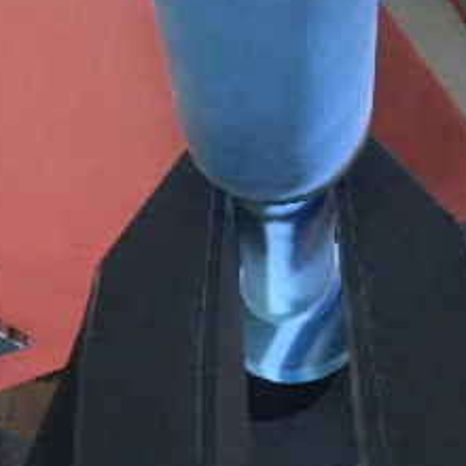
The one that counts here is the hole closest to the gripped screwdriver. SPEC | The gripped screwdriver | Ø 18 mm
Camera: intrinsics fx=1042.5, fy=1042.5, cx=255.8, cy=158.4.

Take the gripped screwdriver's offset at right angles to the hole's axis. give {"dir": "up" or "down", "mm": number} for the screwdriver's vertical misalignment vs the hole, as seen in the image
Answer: {"dir": "up", "mm": 2.6}
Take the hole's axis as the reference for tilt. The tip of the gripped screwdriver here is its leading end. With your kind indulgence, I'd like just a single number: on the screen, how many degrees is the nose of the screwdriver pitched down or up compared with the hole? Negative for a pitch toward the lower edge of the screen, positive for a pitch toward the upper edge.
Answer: -6°
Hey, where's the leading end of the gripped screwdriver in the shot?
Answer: (291, 306)
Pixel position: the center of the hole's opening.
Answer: (262, 335)
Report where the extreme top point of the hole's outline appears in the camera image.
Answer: (262, 253)
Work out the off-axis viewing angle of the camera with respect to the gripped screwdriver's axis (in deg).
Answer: 21 degrees
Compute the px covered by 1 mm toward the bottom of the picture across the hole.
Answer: 9.0
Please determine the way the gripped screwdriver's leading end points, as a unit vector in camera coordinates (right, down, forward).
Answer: [0.05, 0.49, 0.87]
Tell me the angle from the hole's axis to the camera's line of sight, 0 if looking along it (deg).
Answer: 14 degrees
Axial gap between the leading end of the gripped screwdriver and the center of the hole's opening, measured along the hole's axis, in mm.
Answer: Can't tell exactly from nearly end-on: roughly 0 to 12 mm. A look from the side would help.
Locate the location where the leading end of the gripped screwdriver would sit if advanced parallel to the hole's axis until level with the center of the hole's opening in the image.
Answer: (292, 311)
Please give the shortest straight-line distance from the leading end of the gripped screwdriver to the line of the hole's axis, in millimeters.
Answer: 4.2 mm
